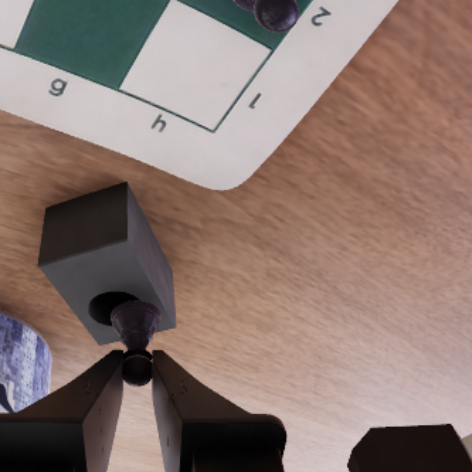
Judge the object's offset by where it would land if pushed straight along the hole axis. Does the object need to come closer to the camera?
No.
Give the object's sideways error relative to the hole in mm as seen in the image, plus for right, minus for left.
+8.1 mm
